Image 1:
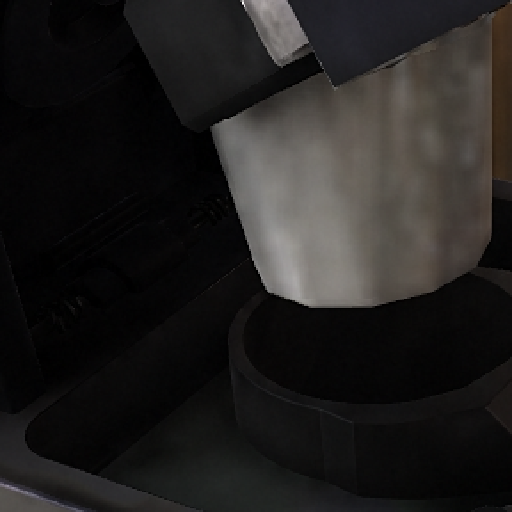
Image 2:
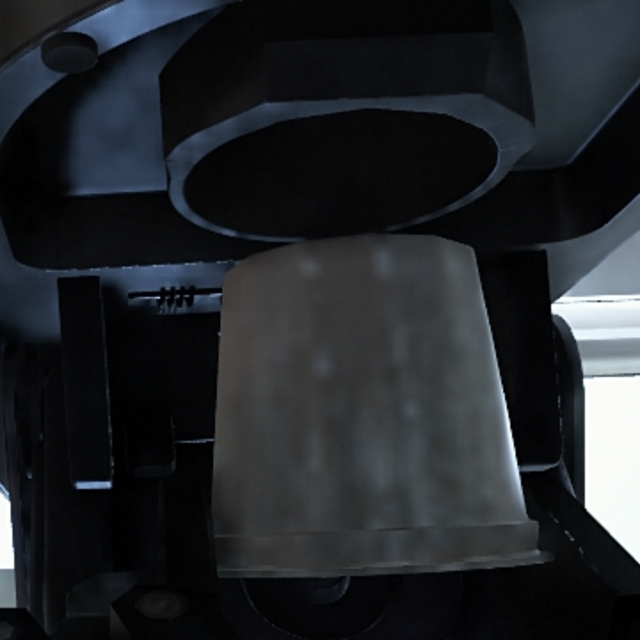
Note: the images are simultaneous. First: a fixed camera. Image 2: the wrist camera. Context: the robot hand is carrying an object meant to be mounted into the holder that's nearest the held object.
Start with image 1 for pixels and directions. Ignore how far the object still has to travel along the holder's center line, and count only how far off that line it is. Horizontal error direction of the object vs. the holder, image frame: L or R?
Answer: L
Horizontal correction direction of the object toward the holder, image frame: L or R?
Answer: R
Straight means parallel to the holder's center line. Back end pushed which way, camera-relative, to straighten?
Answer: Toward the camera.
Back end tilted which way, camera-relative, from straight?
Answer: Away from the camera.
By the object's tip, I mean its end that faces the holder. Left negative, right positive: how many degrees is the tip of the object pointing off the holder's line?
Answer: 5°
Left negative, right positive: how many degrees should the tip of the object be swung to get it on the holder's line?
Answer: -5°
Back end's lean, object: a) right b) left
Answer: b
